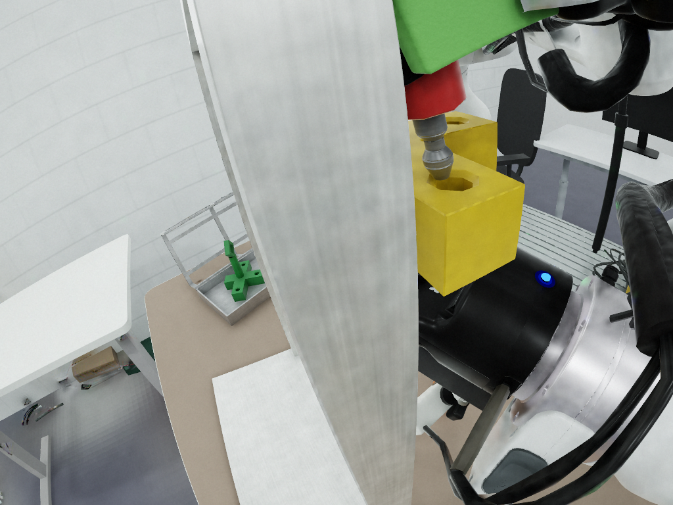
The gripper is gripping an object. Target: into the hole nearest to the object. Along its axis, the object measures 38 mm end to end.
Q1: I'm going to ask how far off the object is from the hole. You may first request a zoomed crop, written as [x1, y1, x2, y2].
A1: [340, 70, 540, 270]
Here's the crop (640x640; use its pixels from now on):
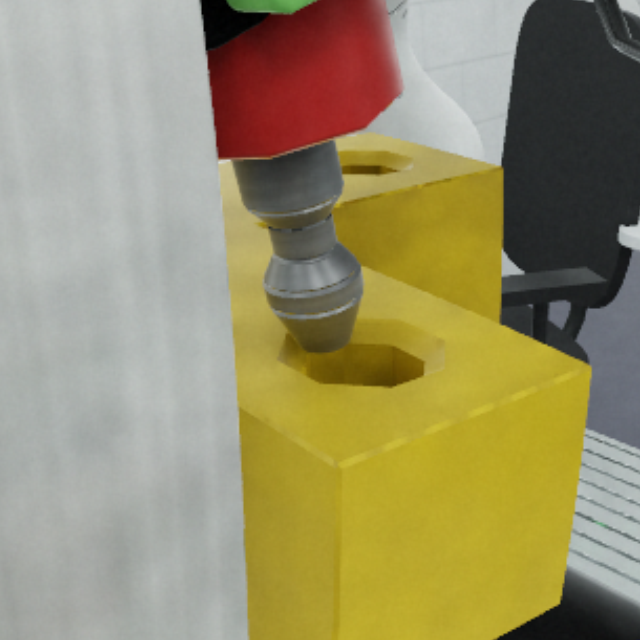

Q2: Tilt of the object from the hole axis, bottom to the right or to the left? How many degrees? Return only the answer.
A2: Right, 9 degrees

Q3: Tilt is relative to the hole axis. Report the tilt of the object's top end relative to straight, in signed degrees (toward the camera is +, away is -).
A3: +5°

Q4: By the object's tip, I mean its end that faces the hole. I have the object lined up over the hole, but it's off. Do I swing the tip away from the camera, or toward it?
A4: Toward the camera.
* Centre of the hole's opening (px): [362, 350]
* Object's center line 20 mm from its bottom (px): [263, 75]
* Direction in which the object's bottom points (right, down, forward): [0.33, 0.75, 0.58]

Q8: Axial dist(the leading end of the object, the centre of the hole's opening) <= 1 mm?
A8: Yes
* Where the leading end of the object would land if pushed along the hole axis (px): [326, 354]
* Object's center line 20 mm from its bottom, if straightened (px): [310, 64]
